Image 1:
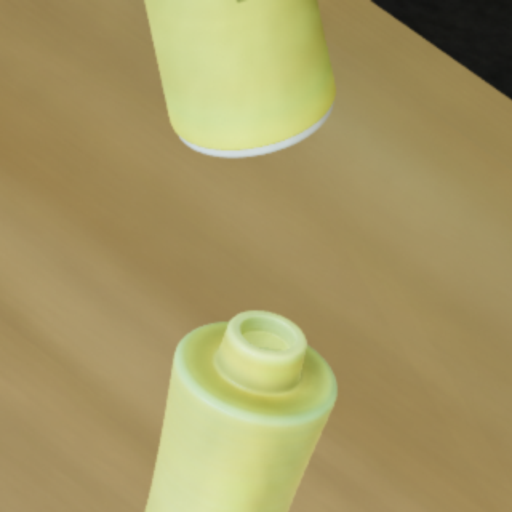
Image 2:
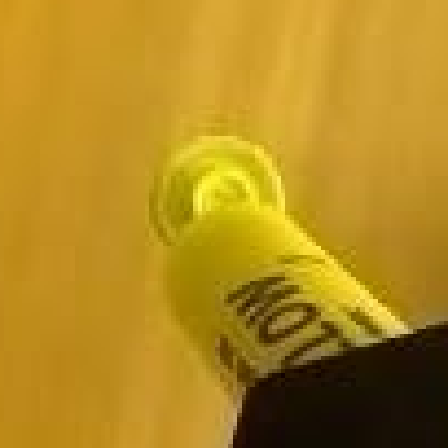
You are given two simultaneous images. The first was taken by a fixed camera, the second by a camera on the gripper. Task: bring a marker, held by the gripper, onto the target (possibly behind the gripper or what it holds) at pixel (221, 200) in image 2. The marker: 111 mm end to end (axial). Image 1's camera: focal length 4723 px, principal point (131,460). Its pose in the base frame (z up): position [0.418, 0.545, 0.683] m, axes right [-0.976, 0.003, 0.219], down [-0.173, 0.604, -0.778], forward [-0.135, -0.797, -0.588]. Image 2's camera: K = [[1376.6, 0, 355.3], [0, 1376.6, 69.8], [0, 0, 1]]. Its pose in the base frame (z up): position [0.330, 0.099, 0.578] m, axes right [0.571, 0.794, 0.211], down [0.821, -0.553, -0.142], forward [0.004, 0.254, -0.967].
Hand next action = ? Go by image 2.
Tilt the marker's rear end 13° left and 20° up in the image, pivoting on its leading end. Shift the marker 0.2 cm right and 1.0 cm up in the image. Then slide it straight on.
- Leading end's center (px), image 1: (255,115)
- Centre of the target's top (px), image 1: (264,346)
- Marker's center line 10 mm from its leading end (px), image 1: (238,36)
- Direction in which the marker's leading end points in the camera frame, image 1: [0.20, 0.80, 0.57]
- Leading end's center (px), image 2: (230,272)
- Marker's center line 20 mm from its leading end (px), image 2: (291,338)
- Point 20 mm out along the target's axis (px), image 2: (240,192)
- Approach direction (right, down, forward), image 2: [-0.21, 0.14, 0.97]
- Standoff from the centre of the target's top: 2.5 cm
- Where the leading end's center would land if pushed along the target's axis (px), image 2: (207,272)
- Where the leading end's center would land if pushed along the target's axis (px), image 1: (203,298)
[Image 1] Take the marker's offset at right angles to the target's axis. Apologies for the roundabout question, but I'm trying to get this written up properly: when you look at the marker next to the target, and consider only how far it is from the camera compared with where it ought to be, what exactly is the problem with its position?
It's too far from the camera
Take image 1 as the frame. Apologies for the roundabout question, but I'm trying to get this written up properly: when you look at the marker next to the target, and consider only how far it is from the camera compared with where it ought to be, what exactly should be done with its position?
Move it closer to the camera
